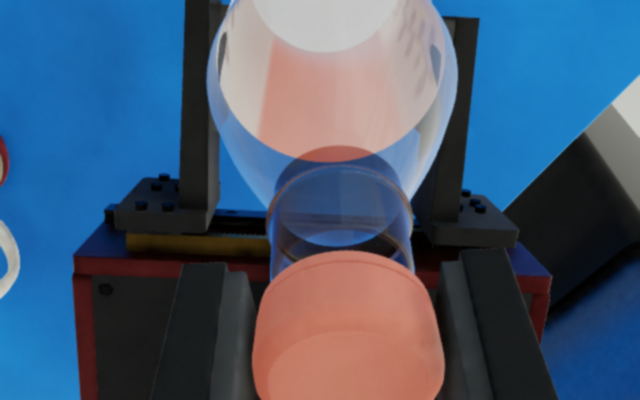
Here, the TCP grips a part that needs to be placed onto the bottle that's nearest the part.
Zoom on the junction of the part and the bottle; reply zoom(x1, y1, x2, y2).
zoom(210, 130, 480, 400)
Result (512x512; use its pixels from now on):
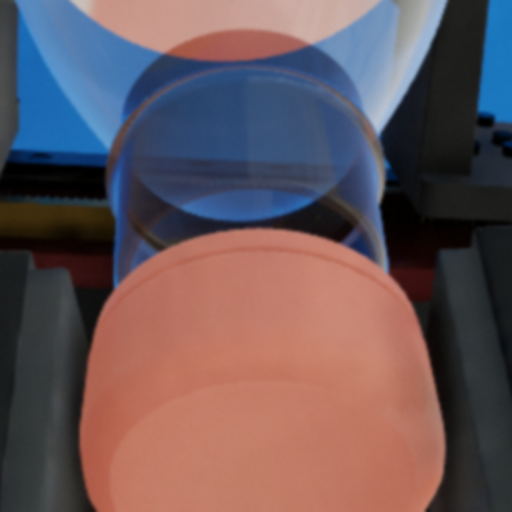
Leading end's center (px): x=256, y=348
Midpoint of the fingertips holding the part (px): x=257, y=348
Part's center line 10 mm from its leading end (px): x=260, y=436
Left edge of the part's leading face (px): x=94, y=355
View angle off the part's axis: 46°
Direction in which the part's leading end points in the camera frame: [0.01, -0.57, 0.82]
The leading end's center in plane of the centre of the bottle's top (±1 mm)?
No
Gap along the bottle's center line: 4.9 mm
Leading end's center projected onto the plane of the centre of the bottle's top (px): x=253, y=308
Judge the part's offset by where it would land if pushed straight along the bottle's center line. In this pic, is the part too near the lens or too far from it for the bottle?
Too far
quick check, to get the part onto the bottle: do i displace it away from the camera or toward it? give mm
toward the camera, 3.8 mm
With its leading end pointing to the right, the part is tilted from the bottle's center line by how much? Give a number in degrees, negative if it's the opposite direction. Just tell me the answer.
1
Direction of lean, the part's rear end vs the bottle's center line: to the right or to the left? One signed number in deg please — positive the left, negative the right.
1
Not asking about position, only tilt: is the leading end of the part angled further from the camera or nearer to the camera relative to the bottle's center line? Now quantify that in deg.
Further, 4°
